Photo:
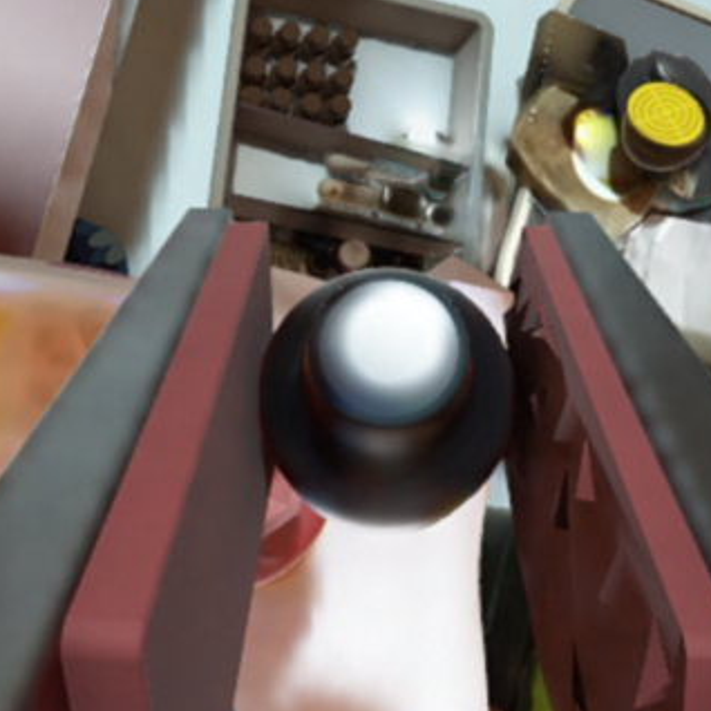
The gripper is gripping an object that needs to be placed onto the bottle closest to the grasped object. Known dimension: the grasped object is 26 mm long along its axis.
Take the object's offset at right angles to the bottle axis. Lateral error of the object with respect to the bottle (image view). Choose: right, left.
Right
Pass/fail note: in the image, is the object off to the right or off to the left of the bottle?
Off to the right
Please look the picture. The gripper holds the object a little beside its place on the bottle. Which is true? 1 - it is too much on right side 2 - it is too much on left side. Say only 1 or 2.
1
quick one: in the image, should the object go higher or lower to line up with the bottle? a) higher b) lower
b
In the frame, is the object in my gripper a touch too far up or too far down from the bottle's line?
up
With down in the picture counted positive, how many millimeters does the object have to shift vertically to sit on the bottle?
6.9 mm
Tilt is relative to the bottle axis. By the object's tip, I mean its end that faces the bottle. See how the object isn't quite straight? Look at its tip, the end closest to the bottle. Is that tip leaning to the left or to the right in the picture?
Right
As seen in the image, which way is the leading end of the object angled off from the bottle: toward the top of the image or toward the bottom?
bottom
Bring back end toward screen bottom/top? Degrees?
Toward screen bottom, 9°
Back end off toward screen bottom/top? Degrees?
Toward screen top, 9°
